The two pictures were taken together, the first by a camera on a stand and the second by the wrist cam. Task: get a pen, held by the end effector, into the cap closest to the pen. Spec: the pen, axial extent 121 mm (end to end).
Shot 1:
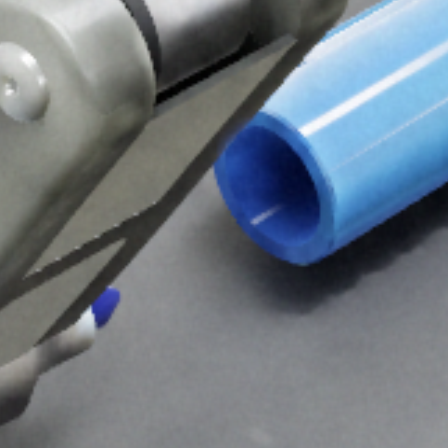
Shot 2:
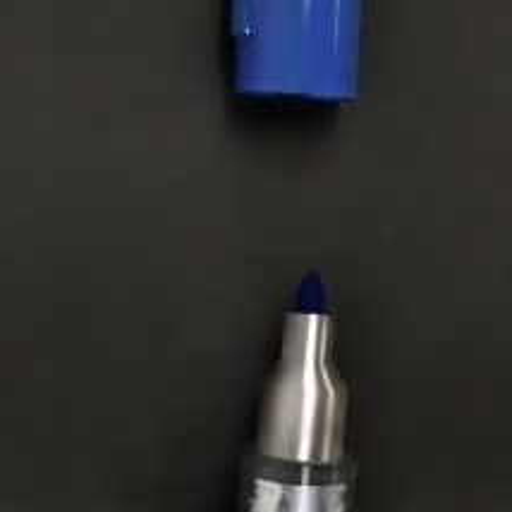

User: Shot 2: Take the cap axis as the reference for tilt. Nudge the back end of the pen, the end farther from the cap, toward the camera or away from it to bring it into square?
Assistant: Away from it
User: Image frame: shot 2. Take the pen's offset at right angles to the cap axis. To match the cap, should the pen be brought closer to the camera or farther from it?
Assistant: Farther
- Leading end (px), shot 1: (117,294)
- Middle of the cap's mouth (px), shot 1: (272,186)
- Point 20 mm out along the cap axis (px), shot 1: (129,271)
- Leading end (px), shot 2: (312,270)
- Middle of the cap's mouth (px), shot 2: (294,96)
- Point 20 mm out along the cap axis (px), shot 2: (287,230)
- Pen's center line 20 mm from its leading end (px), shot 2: (303,403)
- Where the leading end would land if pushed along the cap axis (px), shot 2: (323,98)
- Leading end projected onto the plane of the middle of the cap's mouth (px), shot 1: (300,183)
